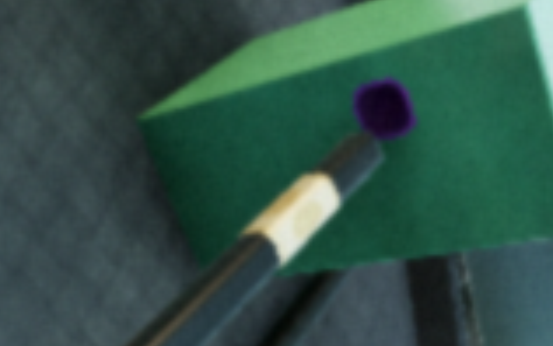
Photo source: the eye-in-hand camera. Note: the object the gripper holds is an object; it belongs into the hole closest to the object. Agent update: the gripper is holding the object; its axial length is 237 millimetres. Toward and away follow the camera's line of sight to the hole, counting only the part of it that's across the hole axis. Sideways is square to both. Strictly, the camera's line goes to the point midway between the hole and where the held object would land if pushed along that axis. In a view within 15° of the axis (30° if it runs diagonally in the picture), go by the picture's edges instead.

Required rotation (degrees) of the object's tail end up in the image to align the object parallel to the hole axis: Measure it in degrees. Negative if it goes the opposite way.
1
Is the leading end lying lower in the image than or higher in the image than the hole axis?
Lower
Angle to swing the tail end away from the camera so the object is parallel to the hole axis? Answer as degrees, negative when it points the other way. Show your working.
Leading end at (364, 148)
50 mm back along its center line: (216, 294)
If it were straight, that would be at (229, 277)
The difference has a component of 22.0 px farther from the camera
At about 4.72 px/mm, that's 22.0 / 4.72 = 4.7 mm
Its tail end leans asin(4.7 / 50) = 5° that way, so its leading end points closer to the camera
So: -5
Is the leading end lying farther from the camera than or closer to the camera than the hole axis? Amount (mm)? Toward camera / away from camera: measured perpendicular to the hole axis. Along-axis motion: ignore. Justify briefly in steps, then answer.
Leading end at (364, 148), hole at (383, 110)
Gap along the axis ≈ 14.5 mm
Pushed straight in, it lands at (394, 118)
Its miss has a component of 2.3 px closer to the camera
Scale that way ≈ 4.66 px/mm
Offset = 2.3 / 4.66 = 0.5 mm
So: Closer, 0.5 mm
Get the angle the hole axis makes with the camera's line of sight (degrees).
31°
